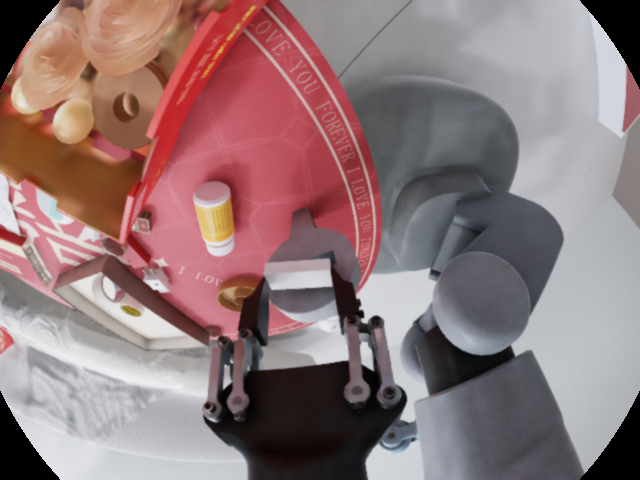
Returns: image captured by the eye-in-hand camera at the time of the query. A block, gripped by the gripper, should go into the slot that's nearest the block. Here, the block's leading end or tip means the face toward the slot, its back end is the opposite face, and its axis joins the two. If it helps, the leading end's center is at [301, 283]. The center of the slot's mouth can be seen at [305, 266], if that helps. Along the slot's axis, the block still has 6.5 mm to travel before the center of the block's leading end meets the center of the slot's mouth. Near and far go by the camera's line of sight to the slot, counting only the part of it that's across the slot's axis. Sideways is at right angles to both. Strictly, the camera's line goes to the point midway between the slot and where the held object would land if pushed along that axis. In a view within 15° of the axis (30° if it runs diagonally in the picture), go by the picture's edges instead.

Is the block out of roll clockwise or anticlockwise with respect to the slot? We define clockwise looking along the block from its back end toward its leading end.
Clockwise

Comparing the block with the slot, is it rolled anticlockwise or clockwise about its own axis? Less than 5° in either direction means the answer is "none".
Clockwise

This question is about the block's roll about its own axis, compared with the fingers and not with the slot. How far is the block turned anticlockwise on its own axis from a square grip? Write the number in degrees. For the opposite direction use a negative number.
-7

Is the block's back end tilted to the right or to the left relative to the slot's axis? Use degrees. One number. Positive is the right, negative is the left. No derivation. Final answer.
14

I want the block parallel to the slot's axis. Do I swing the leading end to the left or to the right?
Right

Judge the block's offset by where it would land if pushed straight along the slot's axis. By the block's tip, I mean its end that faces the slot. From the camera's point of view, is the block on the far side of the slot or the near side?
The near side

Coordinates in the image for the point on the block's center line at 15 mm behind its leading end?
[298, 272]

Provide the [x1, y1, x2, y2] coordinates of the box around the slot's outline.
[278, 249, 336, 282]

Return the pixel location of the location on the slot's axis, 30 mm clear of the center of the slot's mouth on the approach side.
[290, 246]

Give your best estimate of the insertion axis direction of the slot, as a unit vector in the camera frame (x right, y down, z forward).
[0.35, 0.60, 0.72]

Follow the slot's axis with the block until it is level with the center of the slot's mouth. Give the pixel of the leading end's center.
[305, 286]
